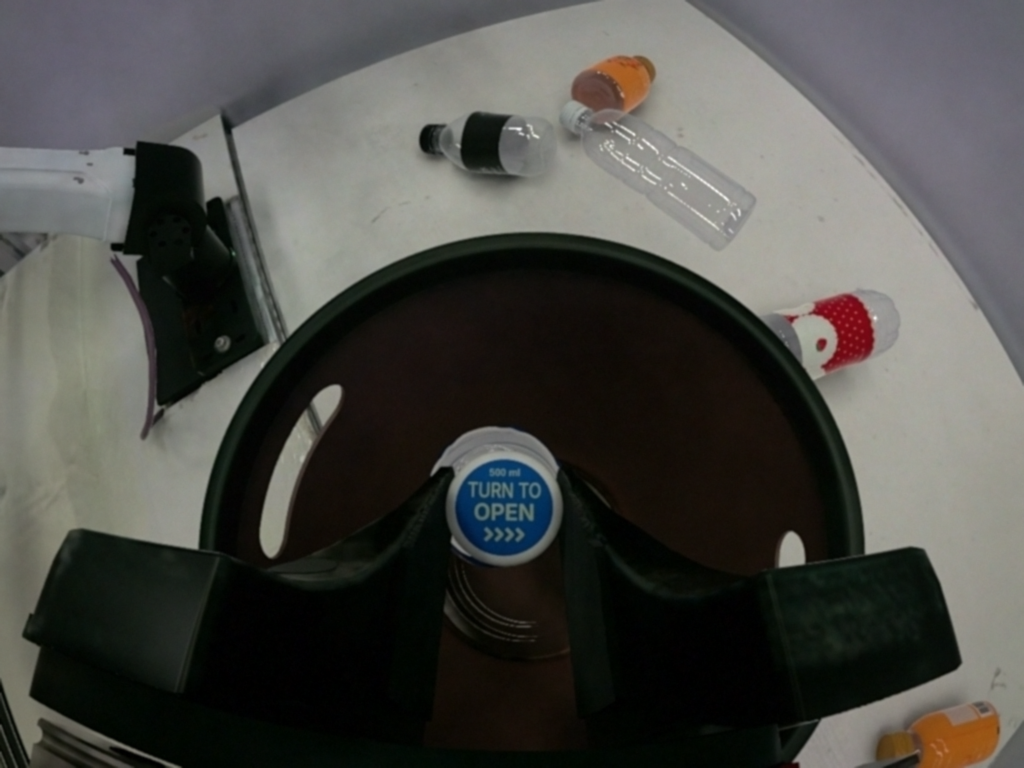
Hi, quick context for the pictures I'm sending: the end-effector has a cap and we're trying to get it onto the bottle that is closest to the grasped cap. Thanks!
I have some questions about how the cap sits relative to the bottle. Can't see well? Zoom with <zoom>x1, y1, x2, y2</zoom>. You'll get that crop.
<zoom>360, 400, 620, 660</zoom>
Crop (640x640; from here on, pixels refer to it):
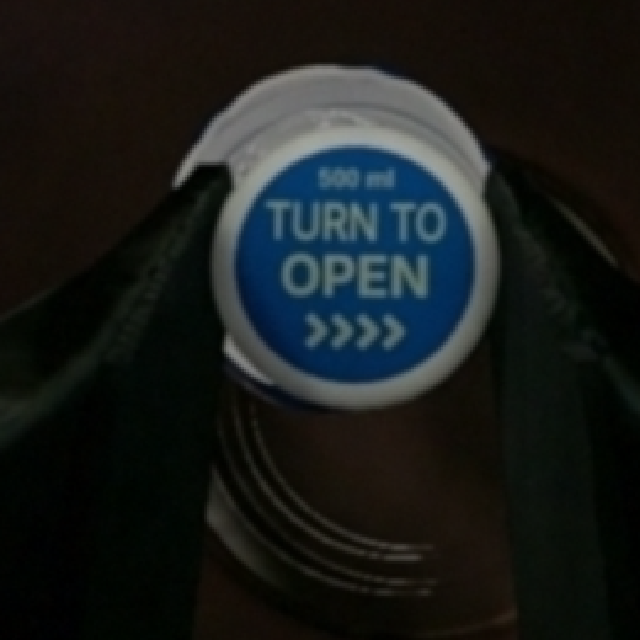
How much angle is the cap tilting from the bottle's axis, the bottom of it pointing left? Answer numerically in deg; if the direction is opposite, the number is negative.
0
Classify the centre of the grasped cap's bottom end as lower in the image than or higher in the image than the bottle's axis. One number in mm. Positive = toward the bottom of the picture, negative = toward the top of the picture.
12.7
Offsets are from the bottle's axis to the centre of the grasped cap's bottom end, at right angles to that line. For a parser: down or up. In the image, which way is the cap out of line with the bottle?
down
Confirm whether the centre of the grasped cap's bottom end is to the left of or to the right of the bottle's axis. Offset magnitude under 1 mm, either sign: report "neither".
Right
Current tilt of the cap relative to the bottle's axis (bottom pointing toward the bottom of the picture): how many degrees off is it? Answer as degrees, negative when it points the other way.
-1
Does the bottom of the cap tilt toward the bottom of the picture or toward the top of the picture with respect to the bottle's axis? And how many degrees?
Up, 1°
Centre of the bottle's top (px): [323, 196]
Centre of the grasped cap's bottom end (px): [357, 274]
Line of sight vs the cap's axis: 4°
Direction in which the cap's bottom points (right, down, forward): [0.01, 0.31, 0.95]
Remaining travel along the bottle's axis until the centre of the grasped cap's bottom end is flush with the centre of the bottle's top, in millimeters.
Can't tell exactly when looking along the axis: about 17 to 35 mm. A side view would settle it.
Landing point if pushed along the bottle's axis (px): [363, 290]
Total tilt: 1°
